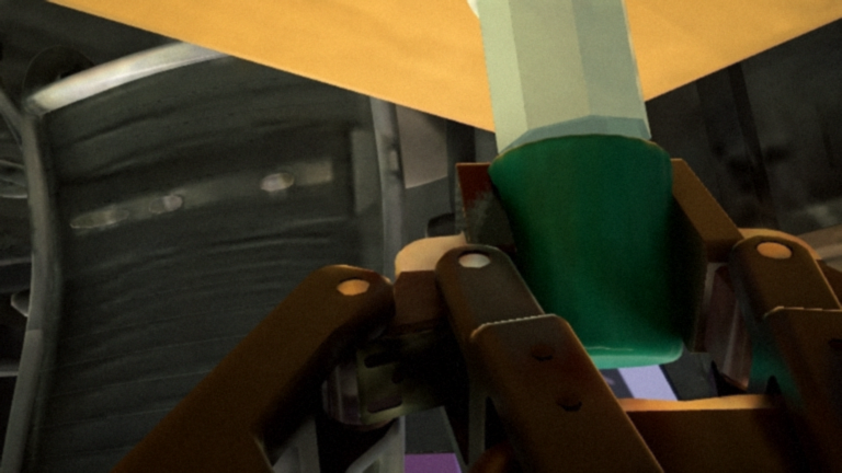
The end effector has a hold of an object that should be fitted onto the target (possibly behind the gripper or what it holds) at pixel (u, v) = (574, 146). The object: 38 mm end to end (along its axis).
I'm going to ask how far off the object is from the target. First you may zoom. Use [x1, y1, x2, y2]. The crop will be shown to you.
[390, 70, 710, 390]
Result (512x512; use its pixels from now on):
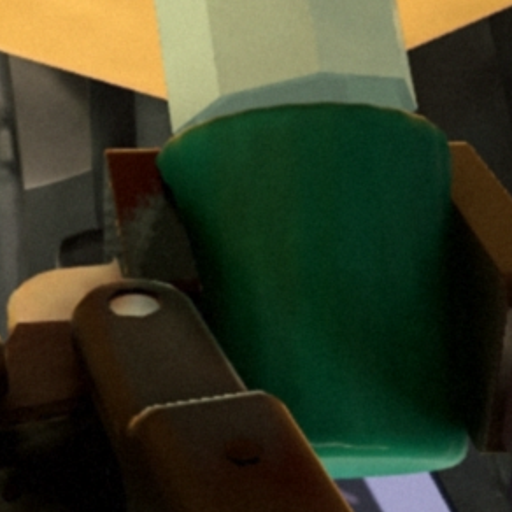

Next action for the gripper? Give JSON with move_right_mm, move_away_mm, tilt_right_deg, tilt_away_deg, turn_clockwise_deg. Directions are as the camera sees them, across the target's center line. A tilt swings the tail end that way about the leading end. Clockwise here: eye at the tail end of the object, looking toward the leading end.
{"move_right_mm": 0.1, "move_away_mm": -2.6, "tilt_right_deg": 6, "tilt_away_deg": 0, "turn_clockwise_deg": 0}

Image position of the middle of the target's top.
[295, 122]

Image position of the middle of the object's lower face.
[299, 147]

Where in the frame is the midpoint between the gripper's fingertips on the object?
[278, 216]

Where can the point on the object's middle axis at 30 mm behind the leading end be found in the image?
[311, 396]

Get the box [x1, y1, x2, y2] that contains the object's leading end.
[155, 96, 448, 189]

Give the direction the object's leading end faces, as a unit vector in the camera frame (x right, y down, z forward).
[-0.01, -0.97, 0.23]

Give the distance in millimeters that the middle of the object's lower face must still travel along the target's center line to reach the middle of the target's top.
2 mm

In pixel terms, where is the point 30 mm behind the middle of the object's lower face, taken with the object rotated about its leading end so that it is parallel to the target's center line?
[341, 393]

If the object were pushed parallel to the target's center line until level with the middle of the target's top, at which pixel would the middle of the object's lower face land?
[296, 129]
